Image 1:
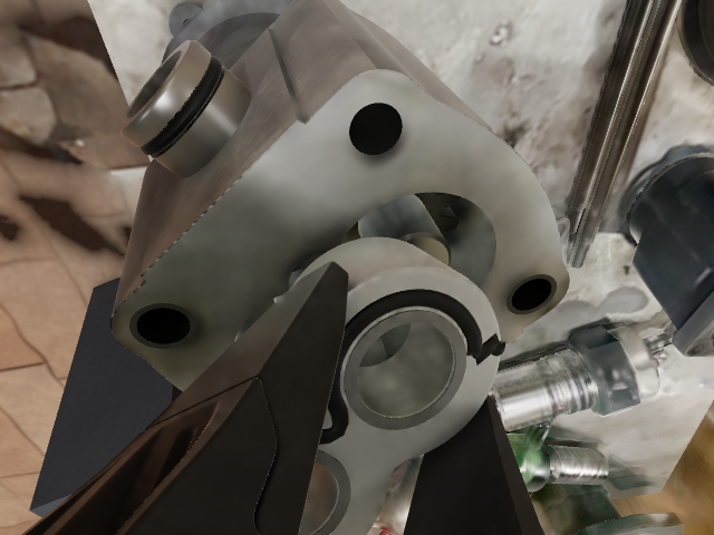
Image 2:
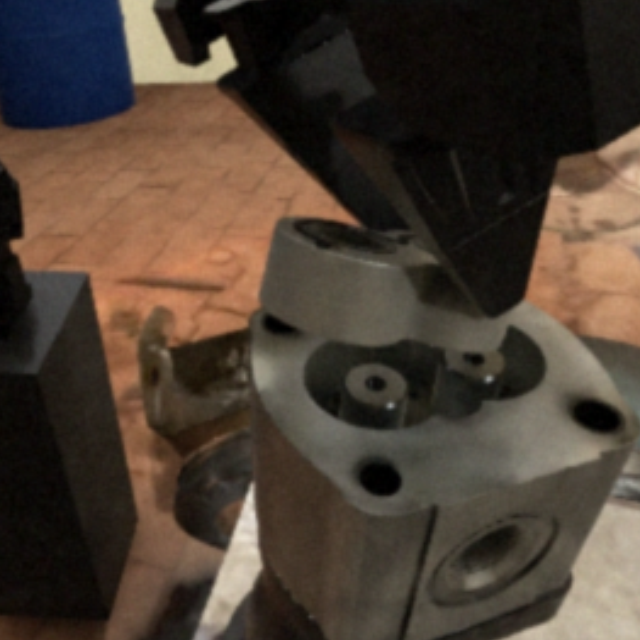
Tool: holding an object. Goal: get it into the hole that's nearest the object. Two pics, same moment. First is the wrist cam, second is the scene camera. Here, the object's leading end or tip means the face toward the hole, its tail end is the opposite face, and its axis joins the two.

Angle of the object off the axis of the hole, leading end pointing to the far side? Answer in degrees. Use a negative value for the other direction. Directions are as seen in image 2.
-19
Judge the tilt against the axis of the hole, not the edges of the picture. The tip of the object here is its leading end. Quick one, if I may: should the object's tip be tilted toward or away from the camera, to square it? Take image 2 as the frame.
Away
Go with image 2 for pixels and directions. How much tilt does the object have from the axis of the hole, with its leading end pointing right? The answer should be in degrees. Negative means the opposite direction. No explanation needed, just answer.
-8
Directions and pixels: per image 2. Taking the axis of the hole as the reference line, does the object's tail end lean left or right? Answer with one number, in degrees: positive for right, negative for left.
8
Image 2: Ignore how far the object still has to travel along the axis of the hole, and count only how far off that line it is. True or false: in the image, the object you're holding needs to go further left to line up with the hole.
False
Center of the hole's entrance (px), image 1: (363, 309)
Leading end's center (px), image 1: (318, 379)
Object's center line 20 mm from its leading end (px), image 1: (344, 431)
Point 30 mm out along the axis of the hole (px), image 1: (395, 408)
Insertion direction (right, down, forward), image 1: [-0.22, -0.61, 0.76]
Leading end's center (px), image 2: (381, 318)
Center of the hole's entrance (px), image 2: (424, 364)
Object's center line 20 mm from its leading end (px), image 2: (402, 252)
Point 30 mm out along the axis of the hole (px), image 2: (441, 281)
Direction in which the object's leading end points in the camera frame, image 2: [-0.21, 0.90, 0.37]
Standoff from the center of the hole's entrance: 1.6 cm
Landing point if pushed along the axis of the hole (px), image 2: (375, 361)
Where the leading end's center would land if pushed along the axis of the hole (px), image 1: (308, 329)
